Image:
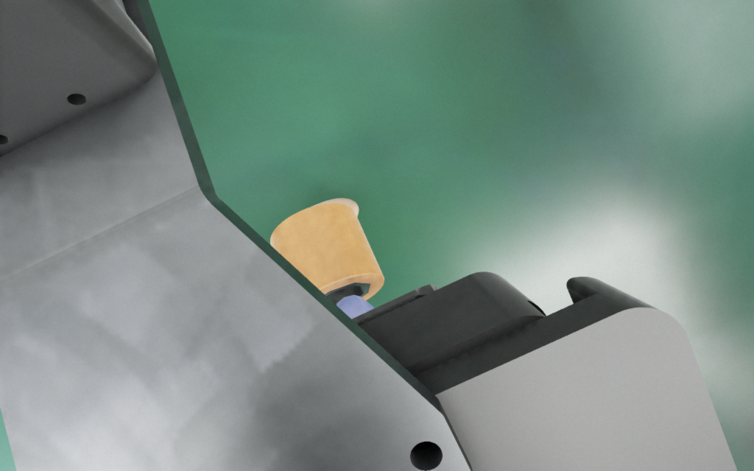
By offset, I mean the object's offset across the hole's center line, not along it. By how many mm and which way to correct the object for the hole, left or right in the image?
2.2 mm left
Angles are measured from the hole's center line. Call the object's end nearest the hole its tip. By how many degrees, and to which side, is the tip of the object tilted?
3° to the right
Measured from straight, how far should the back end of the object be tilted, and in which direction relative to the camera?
14°, away from the camera
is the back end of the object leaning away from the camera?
no
